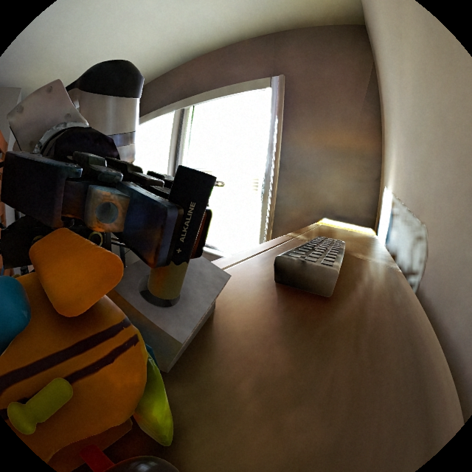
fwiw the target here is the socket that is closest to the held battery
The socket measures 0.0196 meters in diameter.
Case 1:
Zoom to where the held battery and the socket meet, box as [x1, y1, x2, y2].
[100, 160, 280, 340]
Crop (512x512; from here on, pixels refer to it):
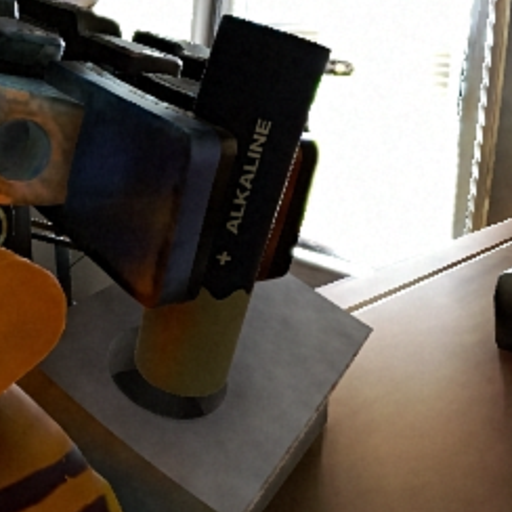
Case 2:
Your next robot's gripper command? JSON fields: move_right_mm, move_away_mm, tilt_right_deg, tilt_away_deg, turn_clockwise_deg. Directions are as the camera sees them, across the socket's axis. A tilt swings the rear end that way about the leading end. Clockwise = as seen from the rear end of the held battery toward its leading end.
{"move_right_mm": -1.8, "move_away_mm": 2.9, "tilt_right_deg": 8, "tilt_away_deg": -8, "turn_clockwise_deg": 0}
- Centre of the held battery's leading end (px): (179, 374)
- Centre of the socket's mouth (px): (168, 369)
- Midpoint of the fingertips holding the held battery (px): (248, 223)
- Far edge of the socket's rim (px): (183, 332)
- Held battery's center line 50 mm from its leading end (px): (277, 32)
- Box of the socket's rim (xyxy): [107, 325, 227, 419]
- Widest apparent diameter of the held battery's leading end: 93 px
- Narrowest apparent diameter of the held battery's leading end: 54 px
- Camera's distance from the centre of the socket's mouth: 9.2 cm
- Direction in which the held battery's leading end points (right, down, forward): [-0.34, 0.91, 0.25]
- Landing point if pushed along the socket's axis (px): (174, 386)
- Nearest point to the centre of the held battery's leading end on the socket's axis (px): (173, 357)
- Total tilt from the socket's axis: 11°
